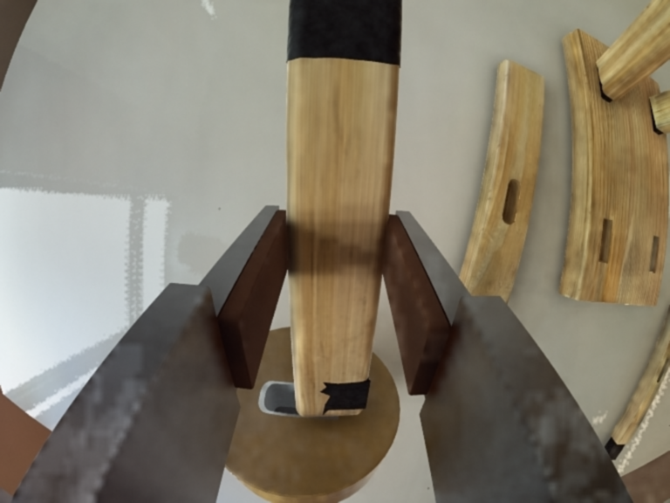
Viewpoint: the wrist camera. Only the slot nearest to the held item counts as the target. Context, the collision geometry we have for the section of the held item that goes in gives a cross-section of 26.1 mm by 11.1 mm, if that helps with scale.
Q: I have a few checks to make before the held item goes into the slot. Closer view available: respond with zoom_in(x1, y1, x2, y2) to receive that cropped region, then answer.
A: zoom_in(110, 153, 460, 503)
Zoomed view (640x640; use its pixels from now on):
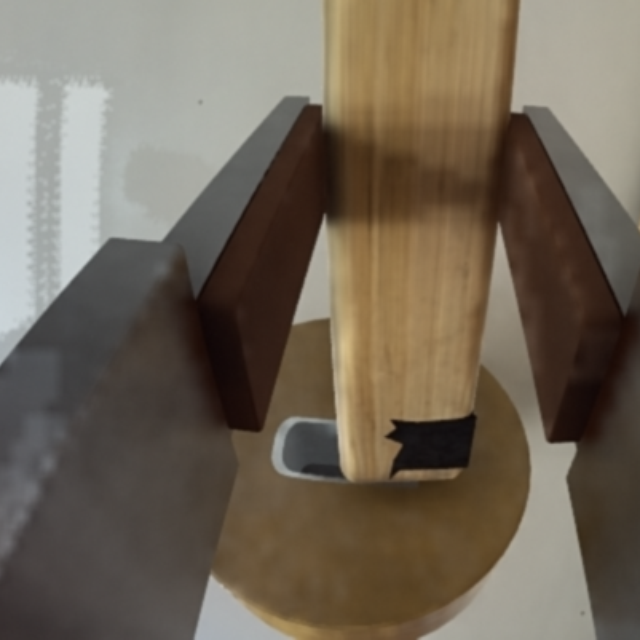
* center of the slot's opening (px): x=346, y=450
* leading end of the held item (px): x=401, y=465
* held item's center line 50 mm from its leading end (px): x=409, y=274
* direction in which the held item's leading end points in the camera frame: [-0.04, 0.91, 0.41]
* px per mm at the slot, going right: 4.3
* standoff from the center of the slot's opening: 7.4 mm
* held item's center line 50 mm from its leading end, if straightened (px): x=408, y=314
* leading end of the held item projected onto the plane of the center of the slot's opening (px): x=401, y=478
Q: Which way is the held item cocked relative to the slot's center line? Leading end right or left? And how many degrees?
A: left, 1.1°
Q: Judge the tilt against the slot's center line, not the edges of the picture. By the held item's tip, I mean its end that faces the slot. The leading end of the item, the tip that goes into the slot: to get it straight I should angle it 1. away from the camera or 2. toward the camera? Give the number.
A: 1
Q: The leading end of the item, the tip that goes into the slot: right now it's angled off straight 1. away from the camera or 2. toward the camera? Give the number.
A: 2
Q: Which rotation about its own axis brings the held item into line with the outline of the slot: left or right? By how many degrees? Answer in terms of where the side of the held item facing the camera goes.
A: left, 6.6°
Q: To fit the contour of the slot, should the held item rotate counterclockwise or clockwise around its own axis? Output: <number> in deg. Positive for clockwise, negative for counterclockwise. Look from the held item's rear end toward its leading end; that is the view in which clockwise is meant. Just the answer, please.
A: 6.6
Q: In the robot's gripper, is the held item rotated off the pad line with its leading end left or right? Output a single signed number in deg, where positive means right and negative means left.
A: 0.1
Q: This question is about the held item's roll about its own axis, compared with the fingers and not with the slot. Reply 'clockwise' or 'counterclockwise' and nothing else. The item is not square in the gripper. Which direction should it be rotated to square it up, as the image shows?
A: clockwise
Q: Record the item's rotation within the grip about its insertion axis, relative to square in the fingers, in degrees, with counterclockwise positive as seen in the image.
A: +5.7°
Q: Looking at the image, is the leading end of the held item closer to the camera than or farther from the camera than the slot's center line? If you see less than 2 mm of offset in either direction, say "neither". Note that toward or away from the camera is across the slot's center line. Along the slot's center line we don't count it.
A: closer
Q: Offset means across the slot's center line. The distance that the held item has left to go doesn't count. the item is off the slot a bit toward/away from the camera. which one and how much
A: toward, 8.0 mm
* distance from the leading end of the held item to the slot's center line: 14.5 mm
